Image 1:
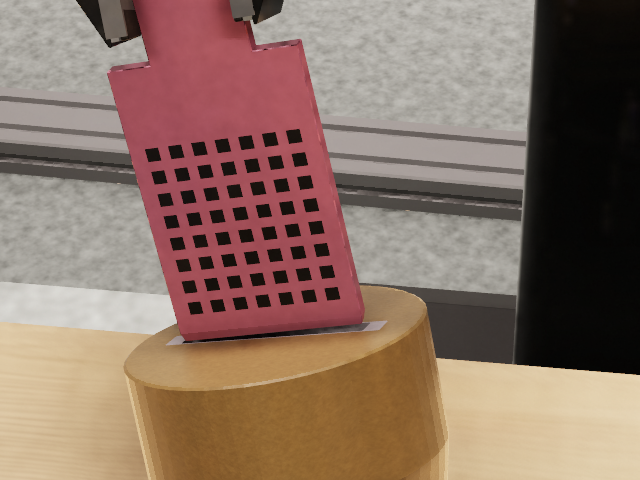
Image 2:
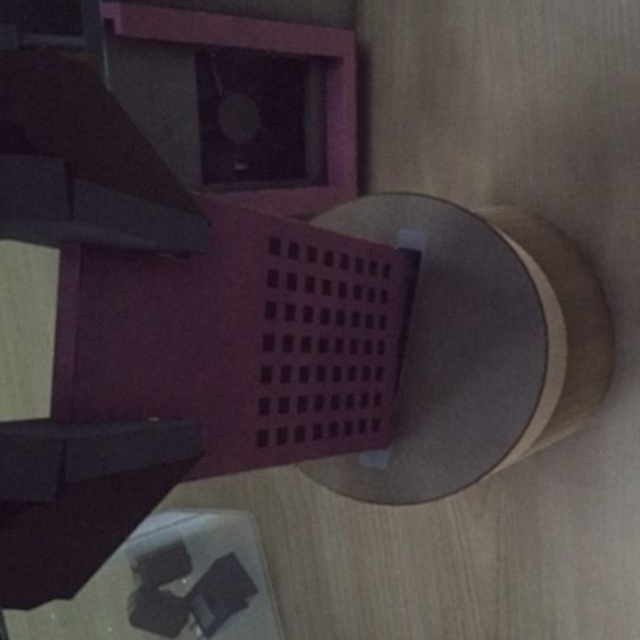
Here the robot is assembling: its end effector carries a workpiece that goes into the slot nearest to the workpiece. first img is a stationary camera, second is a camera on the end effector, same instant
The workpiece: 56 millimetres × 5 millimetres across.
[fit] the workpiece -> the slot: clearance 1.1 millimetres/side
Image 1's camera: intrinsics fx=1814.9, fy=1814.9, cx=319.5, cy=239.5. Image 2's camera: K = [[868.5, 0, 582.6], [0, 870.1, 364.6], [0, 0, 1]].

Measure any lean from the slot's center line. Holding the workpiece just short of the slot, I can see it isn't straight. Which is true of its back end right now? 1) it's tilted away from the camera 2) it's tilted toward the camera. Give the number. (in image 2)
1
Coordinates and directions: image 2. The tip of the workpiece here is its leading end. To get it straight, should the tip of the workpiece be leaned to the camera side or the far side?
Lean it 10° to the far side.
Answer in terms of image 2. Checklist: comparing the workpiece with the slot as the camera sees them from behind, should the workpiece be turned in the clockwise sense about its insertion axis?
Yes
